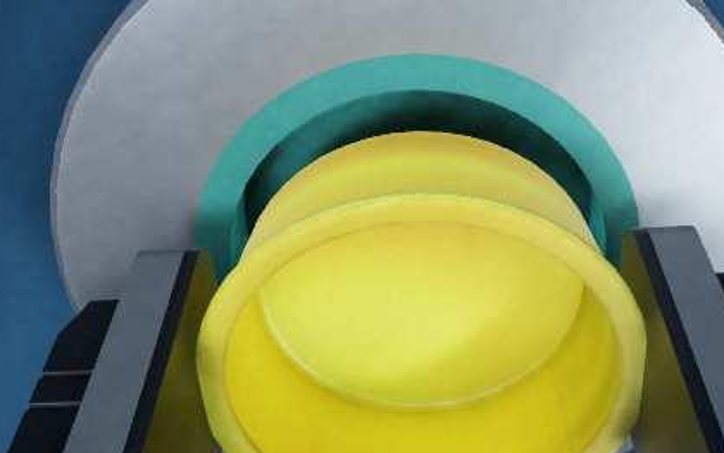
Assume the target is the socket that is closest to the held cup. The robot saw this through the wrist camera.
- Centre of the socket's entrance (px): (418,262)
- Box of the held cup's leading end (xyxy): [246, 126, 594, 406]
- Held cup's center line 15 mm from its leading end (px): (423,365)
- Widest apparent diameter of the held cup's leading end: 348 px
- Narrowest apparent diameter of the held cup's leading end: 279 px
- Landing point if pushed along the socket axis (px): (420,262)
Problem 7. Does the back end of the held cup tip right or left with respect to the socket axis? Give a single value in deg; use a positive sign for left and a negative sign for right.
0
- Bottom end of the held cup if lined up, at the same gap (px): (418,281)
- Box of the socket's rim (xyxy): [231, 89, 605, 403]
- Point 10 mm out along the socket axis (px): (419,311)
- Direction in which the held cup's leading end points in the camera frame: [-0.02, -0.56, 0.83]
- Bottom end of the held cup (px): (420,280)
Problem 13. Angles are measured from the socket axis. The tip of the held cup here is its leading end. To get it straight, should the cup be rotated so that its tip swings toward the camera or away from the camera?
Away from the camera
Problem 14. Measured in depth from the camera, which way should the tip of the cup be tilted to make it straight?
Away from the camera
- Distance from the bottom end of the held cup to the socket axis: 0 mm
